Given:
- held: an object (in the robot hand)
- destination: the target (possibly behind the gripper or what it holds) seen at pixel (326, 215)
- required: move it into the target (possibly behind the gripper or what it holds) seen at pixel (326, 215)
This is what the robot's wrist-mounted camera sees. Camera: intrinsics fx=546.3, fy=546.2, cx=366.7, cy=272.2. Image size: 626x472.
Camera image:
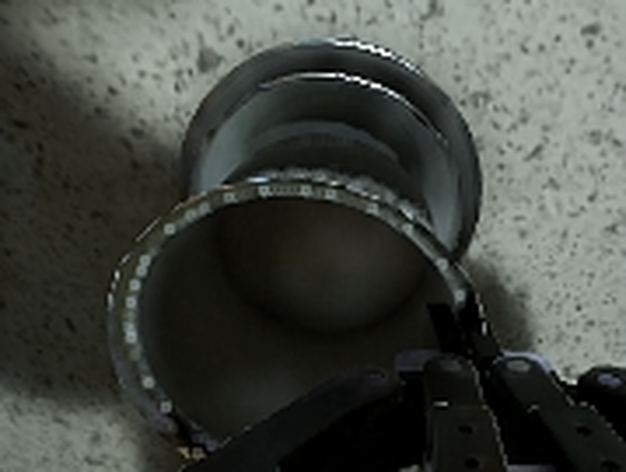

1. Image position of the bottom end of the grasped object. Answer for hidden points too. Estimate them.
(323, 242)
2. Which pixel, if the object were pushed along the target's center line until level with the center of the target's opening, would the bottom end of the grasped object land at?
(324, 235)
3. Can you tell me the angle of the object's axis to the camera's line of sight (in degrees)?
24.6
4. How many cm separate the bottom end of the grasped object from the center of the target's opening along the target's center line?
Unclear at this size: about 0.00 to 0.90 cm. A closer look would settle it.
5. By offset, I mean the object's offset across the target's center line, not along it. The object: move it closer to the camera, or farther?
Closer
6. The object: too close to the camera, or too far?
Too far
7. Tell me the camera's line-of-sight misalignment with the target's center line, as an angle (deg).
22.4
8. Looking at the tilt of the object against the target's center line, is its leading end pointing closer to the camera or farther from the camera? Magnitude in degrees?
0.6 deg farther
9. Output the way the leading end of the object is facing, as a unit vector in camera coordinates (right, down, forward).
[0.02, -0.46, 0.89]
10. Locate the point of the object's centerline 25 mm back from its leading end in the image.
(317, 269)
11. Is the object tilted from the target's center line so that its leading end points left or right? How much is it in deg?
1.2 deg right
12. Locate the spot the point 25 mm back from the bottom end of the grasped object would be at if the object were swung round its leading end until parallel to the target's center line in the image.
(318, 270)
